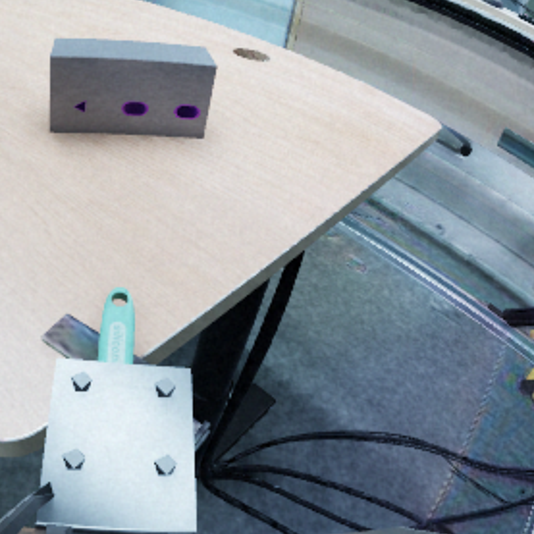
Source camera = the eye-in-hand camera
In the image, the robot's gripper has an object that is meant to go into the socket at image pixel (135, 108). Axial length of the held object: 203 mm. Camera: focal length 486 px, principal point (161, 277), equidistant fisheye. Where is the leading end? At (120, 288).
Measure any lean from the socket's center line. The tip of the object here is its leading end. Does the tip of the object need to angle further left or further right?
Further left
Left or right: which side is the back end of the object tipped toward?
Left
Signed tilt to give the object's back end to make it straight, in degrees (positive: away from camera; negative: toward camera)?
-7.6°
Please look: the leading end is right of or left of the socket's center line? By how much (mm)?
19.9 mm left
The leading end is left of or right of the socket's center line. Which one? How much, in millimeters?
19.9 mm left
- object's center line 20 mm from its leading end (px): (117, 325)
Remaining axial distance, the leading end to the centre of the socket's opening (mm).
Hard to tell at this size: about 162 to 200 mm. A closer look would settle it.
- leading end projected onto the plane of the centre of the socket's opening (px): (109, 114)
